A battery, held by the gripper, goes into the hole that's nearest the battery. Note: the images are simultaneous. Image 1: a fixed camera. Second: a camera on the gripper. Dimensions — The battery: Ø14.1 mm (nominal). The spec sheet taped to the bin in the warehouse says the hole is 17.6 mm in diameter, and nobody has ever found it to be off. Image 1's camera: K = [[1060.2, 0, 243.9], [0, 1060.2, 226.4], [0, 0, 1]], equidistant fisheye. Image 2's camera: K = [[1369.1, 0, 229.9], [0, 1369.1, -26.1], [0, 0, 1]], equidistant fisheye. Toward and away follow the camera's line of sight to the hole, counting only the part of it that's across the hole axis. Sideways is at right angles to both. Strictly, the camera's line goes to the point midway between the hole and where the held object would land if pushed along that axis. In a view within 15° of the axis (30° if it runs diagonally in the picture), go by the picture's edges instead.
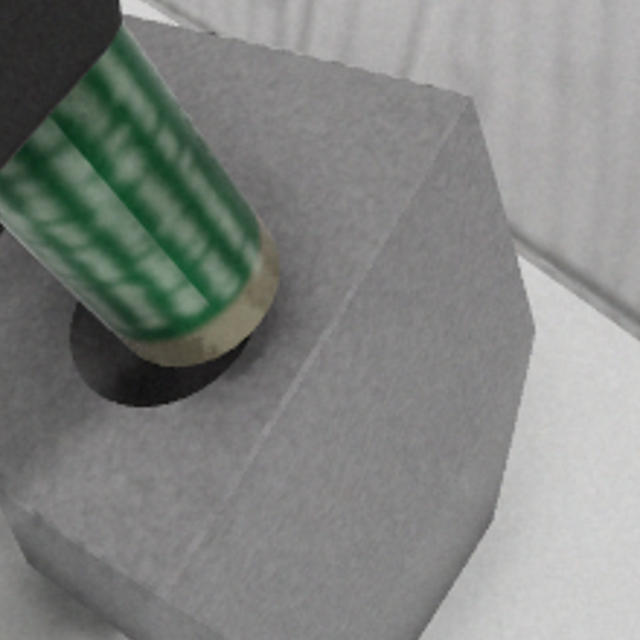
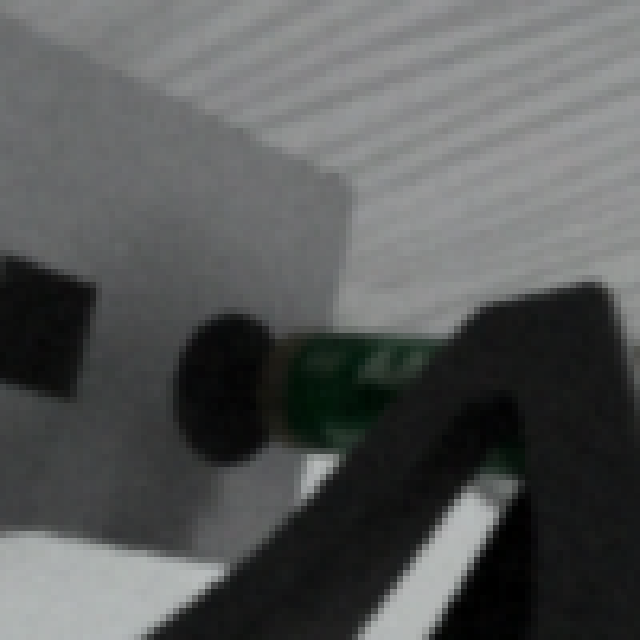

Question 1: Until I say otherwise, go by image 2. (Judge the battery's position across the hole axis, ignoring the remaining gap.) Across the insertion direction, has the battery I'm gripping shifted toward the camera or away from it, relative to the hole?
It has shifted away from the camera.
